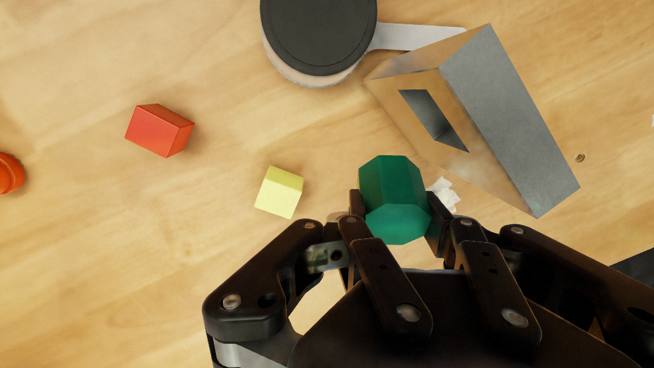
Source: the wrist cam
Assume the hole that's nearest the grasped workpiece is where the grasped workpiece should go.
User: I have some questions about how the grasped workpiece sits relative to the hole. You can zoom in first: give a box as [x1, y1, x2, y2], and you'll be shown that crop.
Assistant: [320, 10, 630, 320]
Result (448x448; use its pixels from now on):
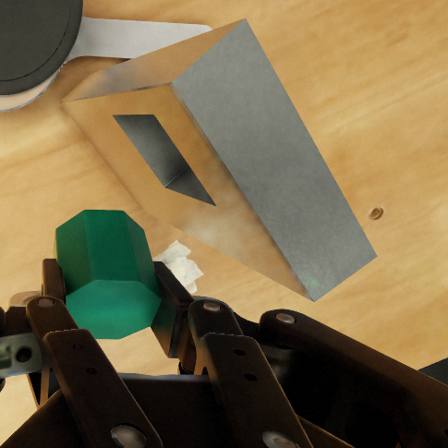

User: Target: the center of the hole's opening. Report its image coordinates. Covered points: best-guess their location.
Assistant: [160, 156]

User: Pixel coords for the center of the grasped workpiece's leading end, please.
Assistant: [142, 252]

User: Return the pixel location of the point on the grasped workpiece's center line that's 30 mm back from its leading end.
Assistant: [80, 286]

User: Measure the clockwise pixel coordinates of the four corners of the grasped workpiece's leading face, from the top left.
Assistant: [120, 207], [146, 231], [167, 303], [137, 279]

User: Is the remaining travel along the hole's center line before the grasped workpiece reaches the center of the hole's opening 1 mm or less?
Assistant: No

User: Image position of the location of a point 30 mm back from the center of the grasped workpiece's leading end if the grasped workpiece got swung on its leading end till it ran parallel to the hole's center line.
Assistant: [81, 302]

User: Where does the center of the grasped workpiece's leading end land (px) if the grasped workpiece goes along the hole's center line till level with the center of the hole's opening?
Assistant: [205, 201]

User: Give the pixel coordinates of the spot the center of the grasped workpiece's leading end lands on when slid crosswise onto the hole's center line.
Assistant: [100, 206]

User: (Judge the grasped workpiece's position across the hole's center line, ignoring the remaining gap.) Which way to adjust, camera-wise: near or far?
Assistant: Far.

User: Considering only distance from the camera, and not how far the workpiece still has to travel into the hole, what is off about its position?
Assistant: It is too close to the camera

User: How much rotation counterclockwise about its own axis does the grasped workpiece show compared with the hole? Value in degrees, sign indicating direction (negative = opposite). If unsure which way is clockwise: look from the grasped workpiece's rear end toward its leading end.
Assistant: -16

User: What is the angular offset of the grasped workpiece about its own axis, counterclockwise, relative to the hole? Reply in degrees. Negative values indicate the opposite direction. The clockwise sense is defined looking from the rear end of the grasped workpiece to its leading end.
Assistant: -16

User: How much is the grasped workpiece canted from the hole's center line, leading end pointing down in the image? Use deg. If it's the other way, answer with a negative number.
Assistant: 8

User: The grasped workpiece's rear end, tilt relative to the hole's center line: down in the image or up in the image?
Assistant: Up

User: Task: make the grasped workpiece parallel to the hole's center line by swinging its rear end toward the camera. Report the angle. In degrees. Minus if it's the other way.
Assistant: 24

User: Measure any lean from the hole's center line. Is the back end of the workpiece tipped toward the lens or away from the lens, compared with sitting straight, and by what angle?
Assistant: Away from the lens, 24°

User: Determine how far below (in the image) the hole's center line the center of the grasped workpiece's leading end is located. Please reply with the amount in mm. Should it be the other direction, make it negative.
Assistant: 24.0

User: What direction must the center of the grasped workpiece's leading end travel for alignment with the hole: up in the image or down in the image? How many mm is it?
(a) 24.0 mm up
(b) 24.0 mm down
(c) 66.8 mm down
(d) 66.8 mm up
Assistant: a
